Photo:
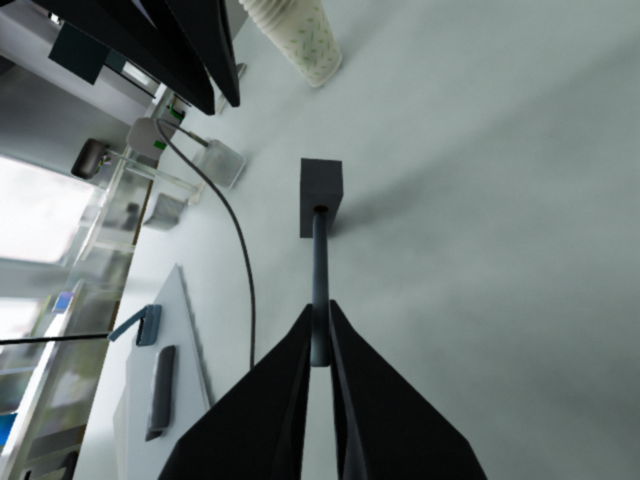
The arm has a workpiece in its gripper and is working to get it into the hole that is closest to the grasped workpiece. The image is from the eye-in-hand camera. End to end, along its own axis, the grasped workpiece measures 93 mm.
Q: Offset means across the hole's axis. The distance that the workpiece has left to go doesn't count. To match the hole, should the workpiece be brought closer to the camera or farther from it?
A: Closer

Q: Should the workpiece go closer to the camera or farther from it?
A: Closer

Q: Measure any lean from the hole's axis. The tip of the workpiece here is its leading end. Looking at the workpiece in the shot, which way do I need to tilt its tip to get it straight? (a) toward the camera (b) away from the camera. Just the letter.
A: a

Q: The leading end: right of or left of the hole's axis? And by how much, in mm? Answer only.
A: 0.4 mm left

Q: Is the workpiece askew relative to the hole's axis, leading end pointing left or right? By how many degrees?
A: 0.2° right

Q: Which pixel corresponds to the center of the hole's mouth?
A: (320, 209)

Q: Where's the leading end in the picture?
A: (320, 216)

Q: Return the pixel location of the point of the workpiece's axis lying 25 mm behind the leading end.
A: (320, 245)

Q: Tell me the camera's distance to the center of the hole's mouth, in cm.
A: 13.8 cm

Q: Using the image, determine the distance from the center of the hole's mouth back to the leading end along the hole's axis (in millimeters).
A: 1.7

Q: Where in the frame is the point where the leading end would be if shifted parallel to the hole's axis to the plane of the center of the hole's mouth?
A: (320, 214)

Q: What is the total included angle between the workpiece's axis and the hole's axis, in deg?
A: 13.5
